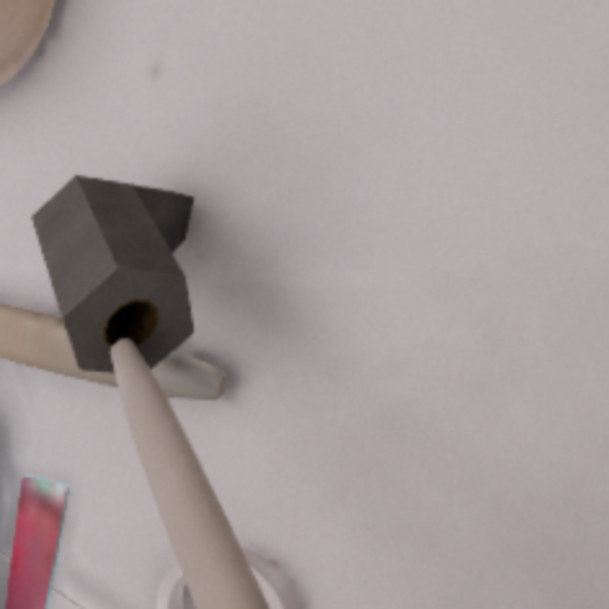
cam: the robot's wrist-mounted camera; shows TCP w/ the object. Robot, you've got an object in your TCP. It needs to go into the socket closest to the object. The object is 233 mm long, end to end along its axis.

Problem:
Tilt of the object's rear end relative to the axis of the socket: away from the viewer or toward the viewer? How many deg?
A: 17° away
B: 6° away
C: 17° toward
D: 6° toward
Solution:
B
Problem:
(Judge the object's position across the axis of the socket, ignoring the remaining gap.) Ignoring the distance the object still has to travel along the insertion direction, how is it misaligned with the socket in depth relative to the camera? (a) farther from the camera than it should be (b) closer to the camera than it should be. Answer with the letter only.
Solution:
a
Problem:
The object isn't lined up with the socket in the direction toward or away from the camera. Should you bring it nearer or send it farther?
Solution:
Nearer
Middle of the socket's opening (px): [131, 325]
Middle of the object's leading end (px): [120, 345]
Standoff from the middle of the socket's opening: 1.2 mm
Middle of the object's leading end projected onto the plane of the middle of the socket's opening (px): [119, 342]
